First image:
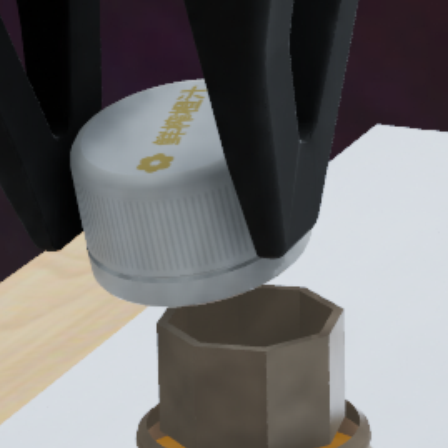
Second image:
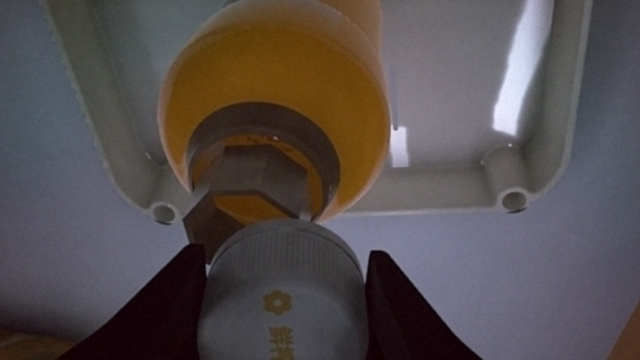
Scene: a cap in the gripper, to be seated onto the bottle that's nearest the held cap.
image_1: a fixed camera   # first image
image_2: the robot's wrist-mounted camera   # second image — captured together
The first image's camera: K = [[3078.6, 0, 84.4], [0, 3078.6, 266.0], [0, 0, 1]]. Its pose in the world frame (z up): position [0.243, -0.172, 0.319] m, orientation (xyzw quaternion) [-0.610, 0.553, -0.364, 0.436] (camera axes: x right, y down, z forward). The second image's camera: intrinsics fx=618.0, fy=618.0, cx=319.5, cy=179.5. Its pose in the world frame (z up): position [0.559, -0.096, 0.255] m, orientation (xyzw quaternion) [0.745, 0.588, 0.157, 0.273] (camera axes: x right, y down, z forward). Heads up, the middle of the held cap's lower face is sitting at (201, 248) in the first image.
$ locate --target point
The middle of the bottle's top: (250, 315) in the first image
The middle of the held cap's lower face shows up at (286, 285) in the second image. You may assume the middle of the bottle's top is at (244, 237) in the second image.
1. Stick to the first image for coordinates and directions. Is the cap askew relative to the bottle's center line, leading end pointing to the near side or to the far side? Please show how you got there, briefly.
Leading end at (201, 248)
10 mm back along its center line: (188, 186)
If it were straight, that would be at (200, 180)
The difference has a component of 3.7 px to the near side
At about 2.4 px/mm, that's 3.7 / 2.4 = 1.5 mm
Its tail end leans asin(1.5 / 10) = 9° that way, so its leading end points to the far side
Final answer: Far side

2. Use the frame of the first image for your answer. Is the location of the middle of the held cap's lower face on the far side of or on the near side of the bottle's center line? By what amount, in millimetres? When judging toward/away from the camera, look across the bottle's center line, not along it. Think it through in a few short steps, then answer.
The first image: leading end at (201, 248), bottle at (250, 315)
The second image: leading end at (286, 285), bottle at (244, 237)
Let g be the gap along the axis, d the offset away from the first image's camera, and s the offset to the right in the first image
s ≈ -6.5 mm
In the first image it looks 9.5 mm out along the axis: 0.93 g + 0.37 d = 9.5
In the second image it looks 10.7 mm across the axis (right is positive): 0.59 d - 0.81 s = 10.7
Solving: g = 6.6 mm, d = 9.2 mm
Final answer: Far side, 9.2 mm
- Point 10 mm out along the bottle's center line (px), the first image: (249, 247)
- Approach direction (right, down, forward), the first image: [0.04, 0.93, 0.35]
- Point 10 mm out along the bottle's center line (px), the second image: (234, 271)
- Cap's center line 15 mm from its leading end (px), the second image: (283, 333)
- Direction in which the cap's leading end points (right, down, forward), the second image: [-0.02, -0.42, 0.91]
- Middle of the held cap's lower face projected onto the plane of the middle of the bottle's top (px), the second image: (290, 262)
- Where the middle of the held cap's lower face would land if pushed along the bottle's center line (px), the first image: (203, 292)

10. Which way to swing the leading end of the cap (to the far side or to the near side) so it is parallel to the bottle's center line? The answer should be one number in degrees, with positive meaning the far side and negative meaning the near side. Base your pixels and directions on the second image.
-13

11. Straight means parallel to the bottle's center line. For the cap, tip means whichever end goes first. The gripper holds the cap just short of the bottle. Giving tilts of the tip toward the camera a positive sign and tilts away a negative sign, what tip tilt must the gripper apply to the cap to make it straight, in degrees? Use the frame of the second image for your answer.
+13°

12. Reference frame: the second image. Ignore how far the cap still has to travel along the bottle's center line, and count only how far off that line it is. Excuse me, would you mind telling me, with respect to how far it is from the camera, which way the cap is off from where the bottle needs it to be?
Too far from the camera

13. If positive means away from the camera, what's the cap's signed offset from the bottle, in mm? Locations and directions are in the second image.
+4.3 mm
